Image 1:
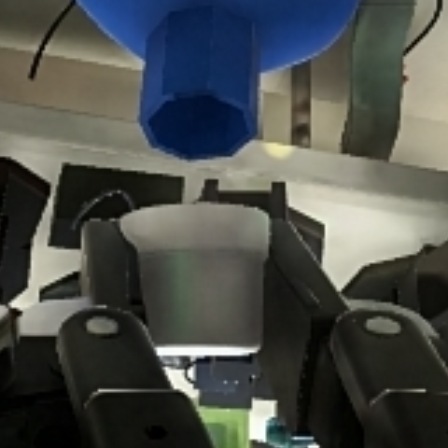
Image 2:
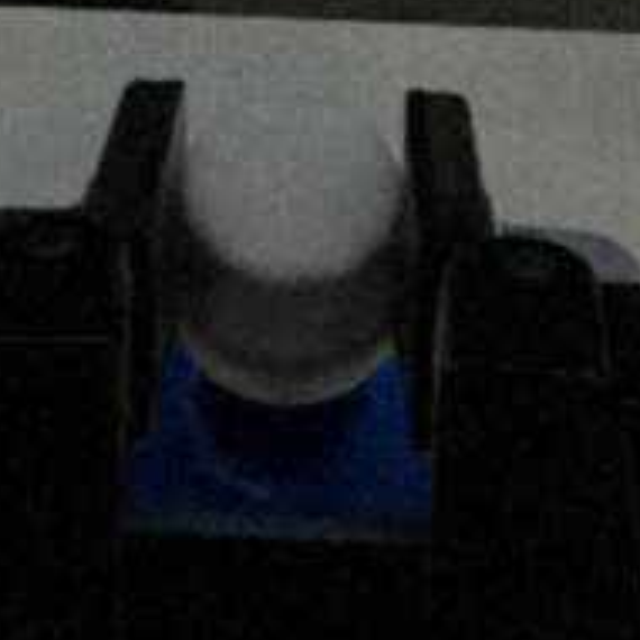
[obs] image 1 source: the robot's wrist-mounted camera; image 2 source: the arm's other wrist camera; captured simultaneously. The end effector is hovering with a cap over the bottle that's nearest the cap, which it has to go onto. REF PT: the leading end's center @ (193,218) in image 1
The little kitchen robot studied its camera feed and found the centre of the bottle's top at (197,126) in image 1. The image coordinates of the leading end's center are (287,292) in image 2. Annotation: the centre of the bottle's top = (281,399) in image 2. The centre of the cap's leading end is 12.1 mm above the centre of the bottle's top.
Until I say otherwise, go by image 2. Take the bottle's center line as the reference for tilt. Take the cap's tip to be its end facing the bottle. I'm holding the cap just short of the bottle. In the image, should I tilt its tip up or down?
Up

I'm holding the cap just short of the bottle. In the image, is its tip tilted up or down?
Down

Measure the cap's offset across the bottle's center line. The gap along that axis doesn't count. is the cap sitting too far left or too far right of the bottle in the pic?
too far left

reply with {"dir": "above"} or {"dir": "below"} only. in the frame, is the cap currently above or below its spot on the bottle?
{"dir": "above"}

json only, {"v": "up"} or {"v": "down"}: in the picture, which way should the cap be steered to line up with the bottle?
{"v": "down"}

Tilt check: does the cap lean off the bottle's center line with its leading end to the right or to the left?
Right
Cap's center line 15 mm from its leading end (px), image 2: (289,222)
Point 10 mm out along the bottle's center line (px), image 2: (294,392)
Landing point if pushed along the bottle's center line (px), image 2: (272,305)
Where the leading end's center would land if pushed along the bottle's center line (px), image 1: (196,161)
